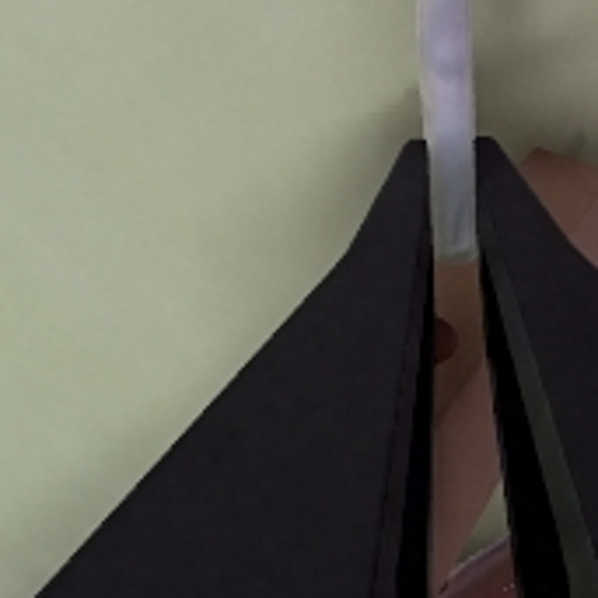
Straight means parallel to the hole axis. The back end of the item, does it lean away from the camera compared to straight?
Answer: No
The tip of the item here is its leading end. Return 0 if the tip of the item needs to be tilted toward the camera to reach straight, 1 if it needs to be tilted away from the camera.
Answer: 0
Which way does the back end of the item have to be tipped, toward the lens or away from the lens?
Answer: Away from the lens
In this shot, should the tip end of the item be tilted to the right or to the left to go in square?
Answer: It should be tilted to the left.
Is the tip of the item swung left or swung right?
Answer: It's swung right.
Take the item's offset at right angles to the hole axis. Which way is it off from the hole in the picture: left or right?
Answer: Right
